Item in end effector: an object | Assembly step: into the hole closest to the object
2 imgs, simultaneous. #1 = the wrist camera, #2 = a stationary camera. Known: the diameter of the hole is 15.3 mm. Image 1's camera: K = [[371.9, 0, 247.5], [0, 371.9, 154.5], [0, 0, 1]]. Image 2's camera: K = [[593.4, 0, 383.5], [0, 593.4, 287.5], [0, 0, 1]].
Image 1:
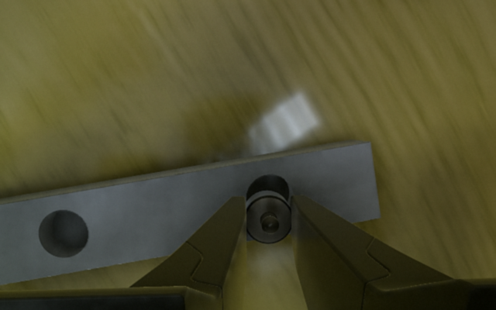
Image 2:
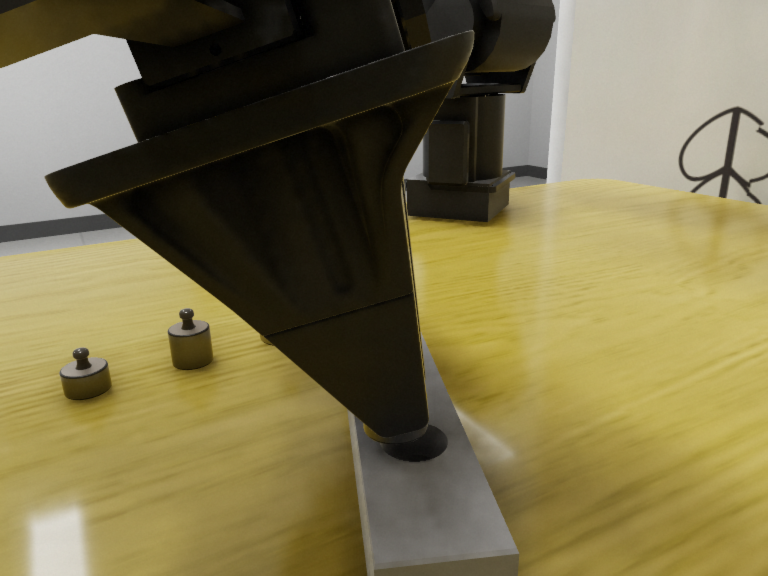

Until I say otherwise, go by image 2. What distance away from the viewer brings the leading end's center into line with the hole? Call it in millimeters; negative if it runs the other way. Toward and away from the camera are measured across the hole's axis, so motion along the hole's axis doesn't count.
-1.4
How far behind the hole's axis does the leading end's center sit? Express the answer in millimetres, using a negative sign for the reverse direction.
1.4
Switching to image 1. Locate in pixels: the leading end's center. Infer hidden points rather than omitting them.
(266, 212)
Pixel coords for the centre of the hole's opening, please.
(270, 198)
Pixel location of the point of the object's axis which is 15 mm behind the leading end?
(270, 226)
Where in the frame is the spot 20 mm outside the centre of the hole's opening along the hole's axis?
(278, 212)
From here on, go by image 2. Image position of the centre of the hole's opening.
(413, 440)
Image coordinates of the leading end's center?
(395, 427)
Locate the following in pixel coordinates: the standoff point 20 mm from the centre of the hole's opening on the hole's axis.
(413, 361)
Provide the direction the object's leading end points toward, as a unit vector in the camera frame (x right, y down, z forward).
[0.04, 0.95, 0.32]
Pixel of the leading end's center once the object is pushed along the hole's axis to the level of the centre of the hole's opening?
(395, 437)
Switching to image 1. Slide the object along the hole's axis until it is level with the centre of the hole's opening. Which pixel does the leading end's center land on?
(265, 211)
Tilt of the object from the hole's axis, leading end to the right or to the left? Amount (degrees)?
right, 1°
